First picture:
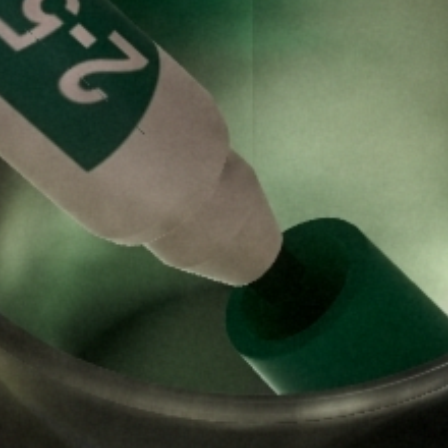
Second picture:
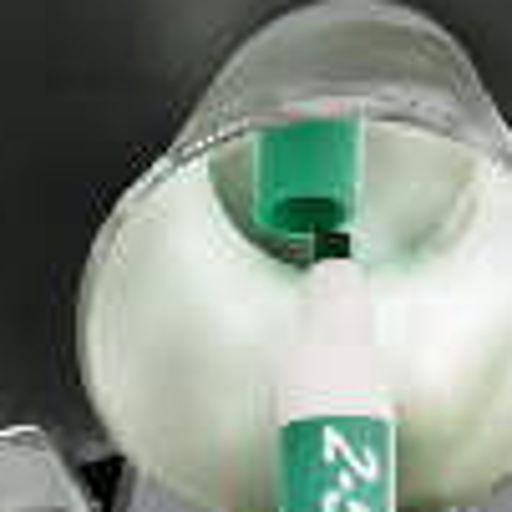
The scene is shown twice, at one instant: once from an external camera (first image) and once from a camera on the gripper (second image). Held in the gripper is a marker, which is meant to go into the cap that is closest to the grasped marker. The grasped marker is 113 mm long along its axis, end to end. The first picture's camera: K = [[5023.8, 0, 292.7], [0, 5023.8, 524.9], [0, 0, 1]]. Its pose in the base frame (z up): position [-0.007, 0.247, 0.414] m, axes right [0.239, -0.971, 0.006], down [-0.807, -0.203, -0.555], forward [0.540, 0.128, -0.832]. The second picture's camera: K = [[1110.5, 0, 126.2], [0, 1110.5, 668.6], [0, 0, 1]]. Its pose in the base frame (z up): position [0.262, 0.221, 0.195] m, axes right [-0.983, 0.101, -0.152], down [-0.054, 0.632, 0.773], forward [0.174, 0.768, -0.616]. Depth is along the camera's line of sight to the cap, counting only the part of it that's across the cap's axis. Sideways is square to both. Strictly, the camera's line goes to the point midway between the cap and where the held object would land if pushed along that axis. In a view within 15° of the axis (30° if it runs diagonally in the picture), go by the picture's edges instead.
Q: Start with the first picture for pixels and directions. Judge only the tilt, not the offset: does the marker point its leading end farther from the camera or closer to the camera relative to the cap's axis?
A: closer
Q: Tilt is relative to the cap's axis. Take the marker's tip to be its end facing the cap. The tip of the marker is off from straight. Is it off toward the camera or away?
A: toward
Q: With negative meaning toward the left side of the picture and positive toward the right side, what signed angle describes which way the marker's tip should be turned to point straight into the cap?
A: -3°
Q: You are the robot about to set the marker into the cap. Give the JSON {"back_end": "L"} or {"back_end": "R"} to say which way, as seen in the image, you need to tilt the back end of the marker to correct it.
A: {"back_end": "R"}
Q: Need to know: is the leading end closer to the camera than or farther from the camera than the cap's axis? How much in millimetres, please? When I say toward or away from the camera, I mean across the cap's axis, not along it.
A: closer, 5.5 mm
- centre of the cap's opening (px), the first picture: x=294, y=286
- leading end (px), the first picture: x=296, y=287
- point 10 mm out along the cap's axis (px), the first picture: x=235, y=225
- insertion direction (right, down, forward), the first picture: [0.55, 0.54, 0.64]
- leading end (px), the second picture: x=330, y=225
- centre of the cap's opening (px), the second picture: x=305, y=214
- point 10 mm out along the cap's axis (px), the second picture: x=304, y=276
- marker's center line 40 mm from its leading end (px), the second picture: x=330, y=489
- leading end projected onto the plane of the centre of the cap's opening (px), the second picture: x=330, y=200
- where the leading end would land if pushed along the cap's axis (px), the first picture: x=319, y=311
